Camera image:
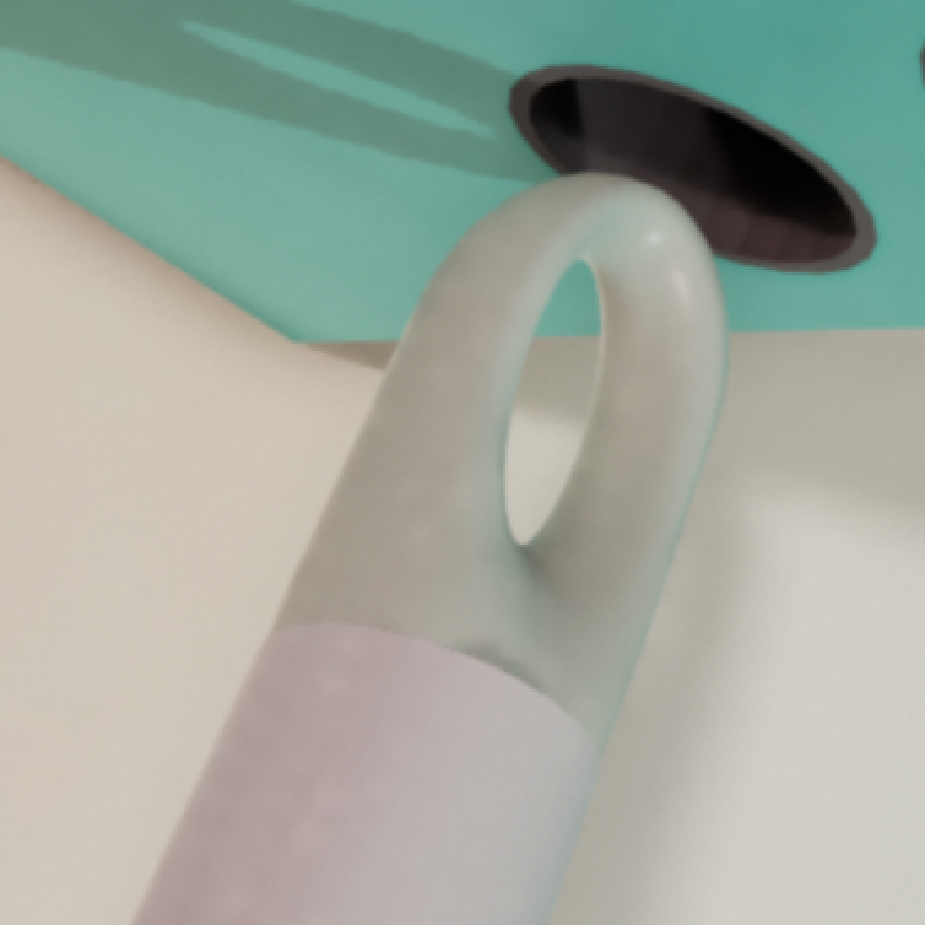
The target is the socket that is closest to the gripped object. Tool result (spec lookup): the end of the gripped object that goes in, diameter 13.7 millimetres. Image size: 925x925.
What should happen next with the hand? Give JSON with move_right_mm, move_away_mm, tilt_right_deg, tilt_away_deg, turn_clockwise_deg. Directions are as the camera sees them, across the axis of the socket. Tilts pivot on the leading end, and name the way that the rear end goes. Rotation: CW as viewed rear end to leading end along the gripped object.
{"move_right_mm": 1.8, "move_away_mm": -0.5, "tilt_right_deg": -2, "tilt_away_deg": 12, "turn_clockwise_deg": 0}
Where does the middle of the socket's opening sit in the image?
[691, 174]
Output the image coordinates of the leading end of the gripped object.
[635, 199]
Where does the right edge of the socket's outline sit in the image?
[852, 245]
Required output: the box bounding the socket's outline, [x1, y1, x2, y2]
[528, 77, 856, 263]
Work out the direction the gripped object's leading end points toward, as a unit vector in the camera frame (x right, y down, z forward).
[0.23, -0.74, 0.63]
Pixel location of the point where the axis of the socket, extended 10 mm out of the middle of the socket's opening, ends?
[601, 377]
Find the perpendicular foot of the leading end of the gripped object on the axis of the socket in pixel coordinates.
[674, 212]
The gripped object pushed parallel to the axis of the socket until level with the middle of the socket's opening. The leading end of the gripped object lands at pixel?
[652, 161]
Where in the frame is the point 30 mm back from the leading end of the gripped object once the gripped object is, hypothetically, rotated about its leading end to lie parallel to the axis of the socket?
[328, 872]
